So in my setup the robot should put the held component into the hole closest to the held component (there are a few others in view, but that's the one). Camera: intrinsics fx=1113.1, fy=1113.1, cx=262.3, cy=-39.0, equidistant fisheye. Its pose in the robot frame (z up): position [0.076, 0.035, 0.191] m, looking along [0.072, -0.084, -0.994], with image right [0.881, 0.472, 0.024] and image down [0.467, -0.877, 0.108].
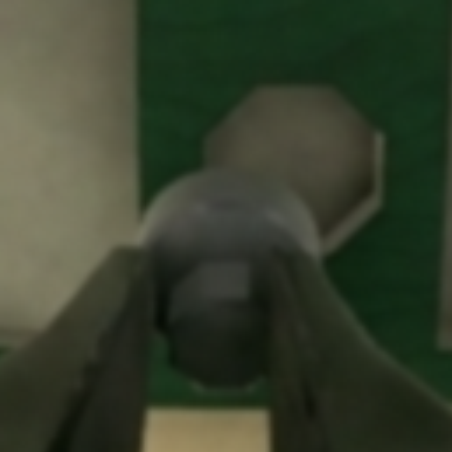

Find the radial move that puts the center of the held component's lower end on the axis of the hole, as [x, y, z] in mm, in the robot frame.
[7.3, 8.8, 0.0]
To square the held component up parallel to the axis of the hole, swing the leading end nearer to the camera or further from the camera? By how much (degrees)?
7° further
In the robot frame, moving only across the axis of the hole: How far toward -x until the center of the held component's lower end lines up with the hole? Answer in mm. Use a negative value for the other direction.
-7
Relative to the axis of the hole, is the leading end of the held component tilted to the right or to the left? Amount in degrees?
1° right
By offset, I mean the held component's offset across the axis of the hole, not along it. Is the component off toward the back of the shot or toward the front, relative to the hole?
Toward the back
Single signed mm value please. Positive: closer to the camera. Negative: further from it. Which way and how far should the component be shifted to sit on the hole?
4
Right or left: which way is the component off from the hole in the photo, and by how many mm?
Left, 11 mm
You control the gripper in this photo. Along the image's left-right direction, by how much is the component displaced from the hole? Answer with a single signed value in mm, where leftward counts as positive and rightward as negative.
+11 mm
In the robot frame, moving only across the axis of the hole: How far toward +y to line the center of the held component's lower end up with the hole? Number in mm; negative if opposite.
9
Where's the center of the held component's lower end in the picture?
(228, 245)
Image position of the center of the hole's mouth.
(294, 174)
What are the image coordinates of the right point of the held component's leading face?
(317, 239)
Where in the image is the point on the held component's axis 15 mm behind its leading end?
(226, 297)
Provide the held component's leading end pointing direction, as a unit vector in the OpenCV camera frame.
[-0.01, -0.23, 0.97]
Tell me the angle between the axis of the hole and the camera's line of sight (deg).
17
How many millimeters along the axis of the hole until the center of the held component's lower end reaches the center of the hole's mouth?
21 mm
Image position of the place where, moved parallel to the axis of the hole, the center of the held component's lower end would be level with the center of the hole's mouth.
(229, 199)
